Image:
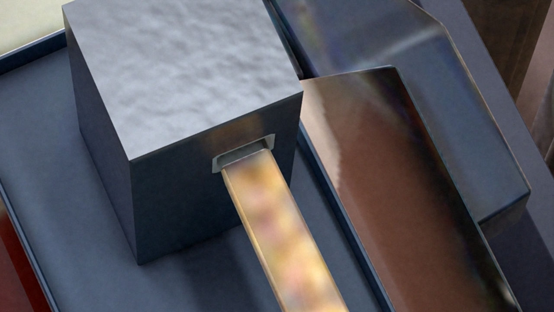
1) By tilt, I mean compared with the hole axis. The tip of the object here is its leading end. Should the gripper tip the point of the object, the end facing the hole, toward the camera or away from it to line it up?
Toward the camera

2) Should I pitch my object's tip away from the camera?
No.

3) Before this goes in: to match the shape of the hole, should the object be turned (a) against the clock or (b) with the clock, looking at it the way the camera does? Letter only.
b
